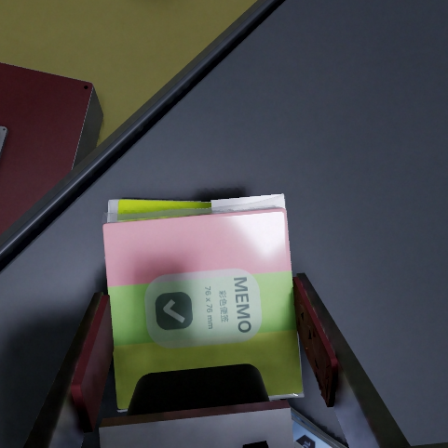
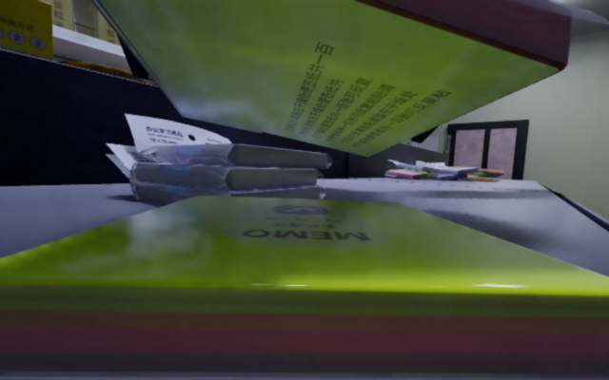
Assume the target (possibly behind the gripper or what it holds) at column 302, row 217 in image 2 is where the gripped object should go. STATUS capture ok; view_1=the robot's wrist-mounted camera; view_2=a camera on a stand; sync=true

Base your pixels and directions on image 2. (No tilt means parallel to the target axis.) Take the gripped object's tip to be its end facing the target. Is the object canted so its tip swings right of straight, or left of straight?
Left
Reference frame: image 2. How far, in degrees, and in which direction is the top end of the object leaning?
9° to the right
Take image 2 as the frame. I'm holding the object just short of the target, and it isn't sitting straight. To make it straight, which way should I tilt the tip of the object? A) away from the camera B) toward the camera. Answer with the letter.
A
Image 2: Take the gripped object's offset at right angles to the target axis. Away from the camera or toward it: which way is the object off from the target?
away
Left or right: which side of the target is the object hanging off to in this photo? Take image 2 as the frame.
left
